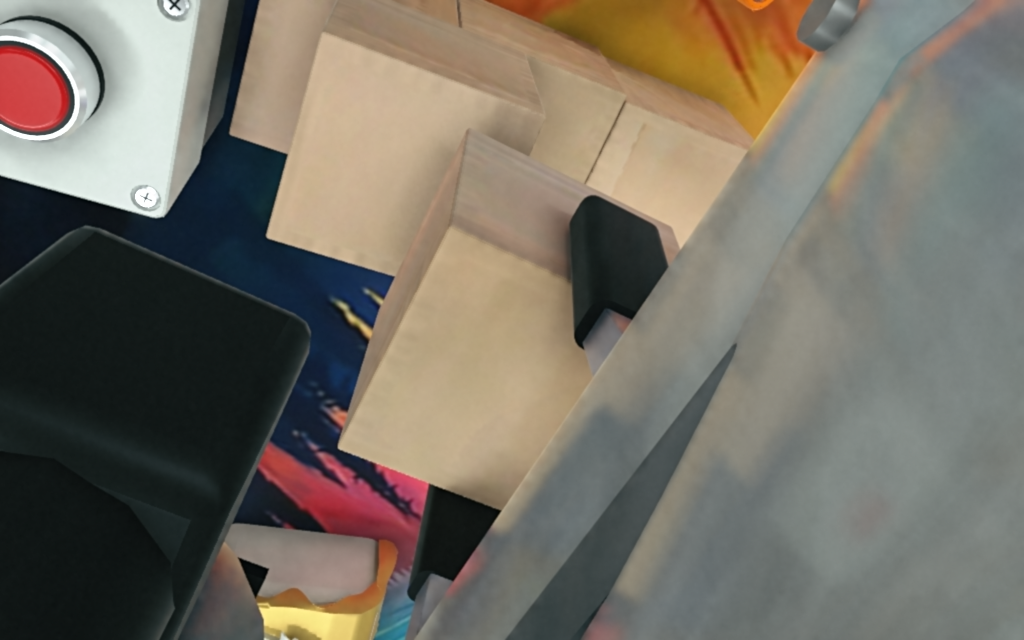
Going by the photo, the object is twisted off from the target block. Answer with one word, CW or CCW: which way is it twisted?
CW
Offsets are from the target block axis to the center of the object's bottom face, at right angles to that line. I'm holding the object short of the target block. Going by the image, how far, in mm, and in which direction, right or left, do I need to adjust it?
14 mm, right
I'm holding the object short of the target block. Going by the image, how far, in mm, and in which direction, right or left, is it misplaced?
14 mm, left
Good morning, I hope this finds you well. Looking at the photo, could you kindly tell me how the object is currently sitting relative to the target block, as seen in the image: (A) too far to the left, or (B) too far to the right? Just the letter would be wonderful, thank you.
A
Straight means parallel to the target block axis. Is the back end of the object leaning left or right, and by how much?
Left, 4°
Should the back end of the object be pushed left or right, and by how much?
Right, 4°
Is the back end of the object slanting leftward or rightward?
It slants leftward.
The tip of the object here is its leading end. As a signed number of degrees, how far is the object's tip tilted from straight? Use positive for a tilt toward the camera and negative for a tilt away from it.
-4°
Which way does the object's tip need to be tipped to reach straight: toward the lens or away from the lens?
Toward the lens, by 4°.
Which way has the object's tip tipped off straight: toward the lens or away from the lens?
Away from the lens, by 4°.
